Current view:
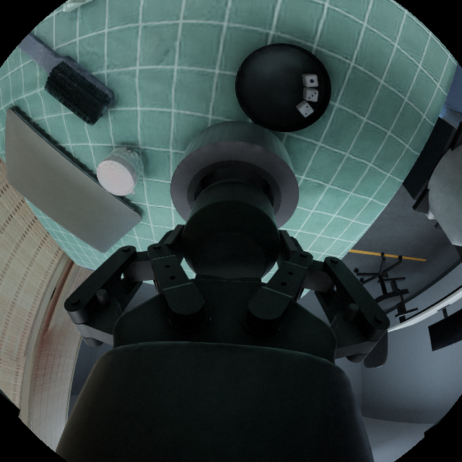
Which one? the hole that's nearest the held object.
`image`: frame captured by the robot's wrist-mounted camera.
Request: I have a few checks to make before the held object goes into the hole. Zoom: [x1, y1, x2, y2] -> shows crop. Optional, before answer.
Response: [150, 160, 330, 340]
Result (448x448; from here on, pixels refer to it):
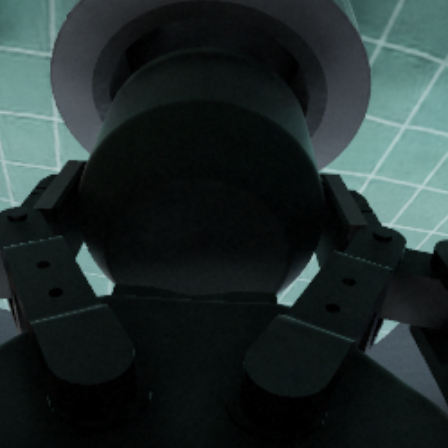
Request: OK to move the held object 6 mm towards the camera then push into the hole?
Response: No. Tilt the held object's rear end 24° away from the camera, pivoting on its leading end. Then make that move, and slide it straight in.
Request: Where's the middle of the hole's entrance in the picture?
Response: (208,103)
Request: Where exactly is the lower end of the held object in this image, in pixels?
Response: (205,149)
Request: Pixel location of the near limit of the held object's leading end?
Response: (213,47)
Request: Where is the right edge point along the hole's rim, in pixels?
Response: (306,112)
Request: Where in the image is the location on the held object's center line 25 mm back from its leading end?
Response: (203,180)
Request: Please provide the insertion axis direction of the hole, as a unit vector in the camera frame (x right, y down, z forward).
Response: [0.07, -0.77, 0.63]
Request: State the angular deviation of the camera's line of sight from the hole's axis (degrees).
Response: 42
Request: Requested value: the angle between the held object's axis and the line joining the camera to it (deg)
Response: 24
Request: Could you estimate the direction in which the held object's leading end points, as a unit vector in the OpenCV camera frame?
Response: [0.04, -0.45, 0.89]
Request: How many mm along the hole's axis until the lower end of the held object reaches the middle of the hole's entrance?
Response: 19 mm
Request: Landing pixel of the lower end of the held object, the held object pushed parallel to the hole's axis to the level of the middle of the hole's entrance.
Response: (208,114)
